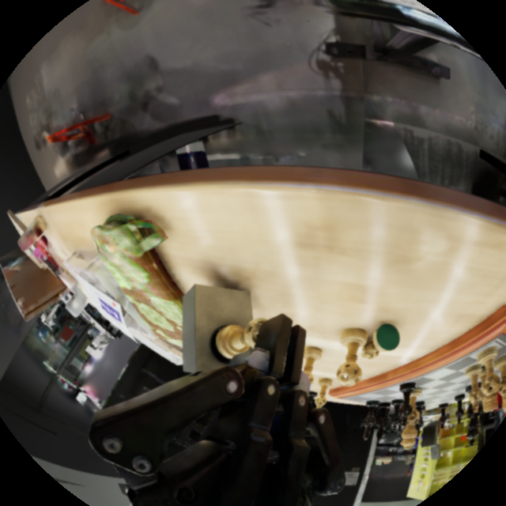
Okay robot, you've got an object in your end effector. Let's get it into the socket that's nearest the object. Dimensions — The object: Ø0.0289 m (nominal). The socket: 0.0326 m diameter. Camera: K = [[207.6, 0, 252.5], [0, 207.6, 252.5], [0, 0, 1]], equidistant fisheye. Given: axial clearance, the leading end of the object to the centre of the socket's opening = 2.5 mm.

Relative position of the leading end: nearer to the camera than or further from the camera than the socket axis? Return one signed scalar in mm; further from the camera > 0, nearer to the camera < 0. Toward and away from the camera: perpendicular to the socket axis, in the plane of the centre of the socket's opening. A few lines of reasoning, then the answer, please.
Leading end at [231, 342], socket at [228, 345]
Gap along the axis ≈ 2.5 mm
Pushed straight in, it lands at [230, 342]
Its miss has a component of 1.8 px further from the camera
Scale that way ≈ 1.04 px/mm
Offset = 1.8 / 1.04 = 1.7 mm
=> +1.7
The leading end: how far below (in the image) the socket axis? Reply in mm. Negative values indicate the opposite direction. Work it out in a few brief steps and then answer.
Leading end at [231, 342], socket at [228, 345]
Gap along the axis ≈ 2.5 mm
Pushed straight in, it lands at [230, 342]
Its miss has a component of 2.0 px toward the top of the picture
Scale that way ≈ 1.15 px/mm
Offset = 2.0 / 1.15 = 1.7 mm
=> -1.7
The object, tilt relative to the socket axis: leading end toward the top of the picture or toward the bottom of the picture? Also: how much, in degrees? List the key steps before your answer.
Leading end at [231, 342]
30 mm back along its center line: [251, 337]
If it were straight, that would be at [250, 337]
The difference has a component of 0.4 px toward the top of the picture
At about 1.35 px/mm, that's 0.4 / 1.35 = 0.3 mm
Its rear end leans asin(0.3 / 30) = 1° that way, so its leading end points toward the bottom of the picture
=> Down, 1°
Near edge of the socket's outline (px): [211, 348]
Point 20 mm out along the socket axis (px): [240, 342]
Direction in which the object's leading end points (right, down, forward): [-0.56, 0.47, 0.68]
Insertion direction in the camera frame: [-0.54, 0.46, 0.70]
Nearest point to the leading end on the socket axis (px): [230, 344]
